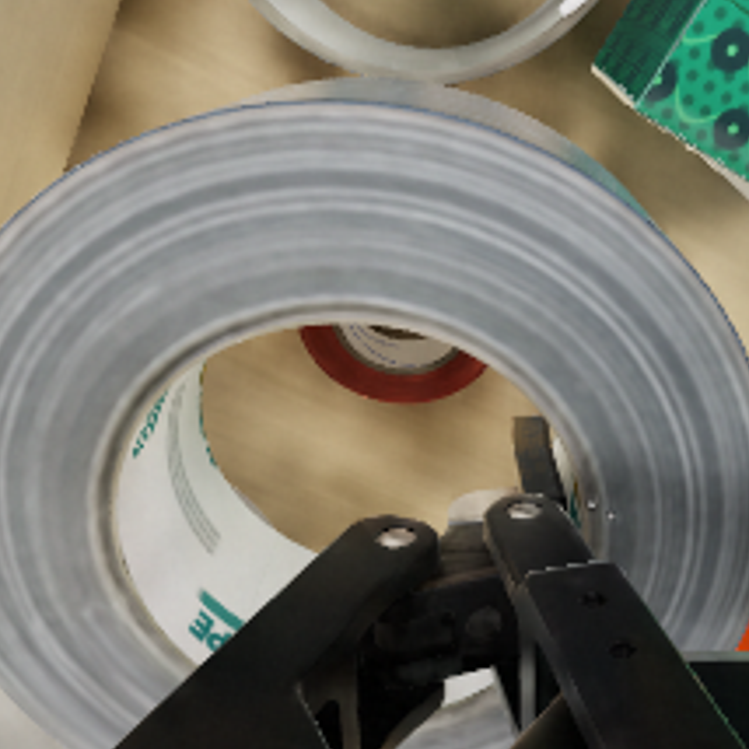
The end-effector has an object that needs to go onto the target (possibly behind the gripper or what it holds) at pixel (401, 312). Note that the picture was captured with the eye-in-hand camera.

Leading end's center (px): (380, 417)
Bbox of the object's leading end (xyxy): [49, 79, 706, 673]
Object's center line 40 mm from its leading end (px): (357, 515)
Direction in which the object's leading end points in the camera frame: [-0.01, -0.38, 0.93]
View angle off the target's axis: 23°
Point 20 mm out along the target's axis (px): (395, 346)
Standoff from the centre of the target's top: 38.2 mm
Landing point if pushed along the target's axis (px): (394, 343)
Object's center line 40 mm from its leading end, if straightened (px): (359, 529)
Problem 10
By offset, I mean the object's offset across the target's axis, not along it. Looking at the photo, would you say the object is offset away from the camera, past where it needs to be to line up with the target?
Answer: Yes
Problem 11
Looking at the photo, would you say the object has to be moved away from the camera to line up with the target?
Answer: No
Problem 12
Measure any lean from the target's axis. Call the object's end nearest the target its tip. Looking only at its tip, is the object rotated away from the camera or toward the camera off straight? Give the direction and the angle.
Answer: Away from the camera, 4°
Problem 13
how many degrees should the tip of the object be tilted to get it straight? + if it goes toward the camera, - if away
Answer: +4°
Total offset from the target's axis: 8.6 mm
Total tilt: 4°
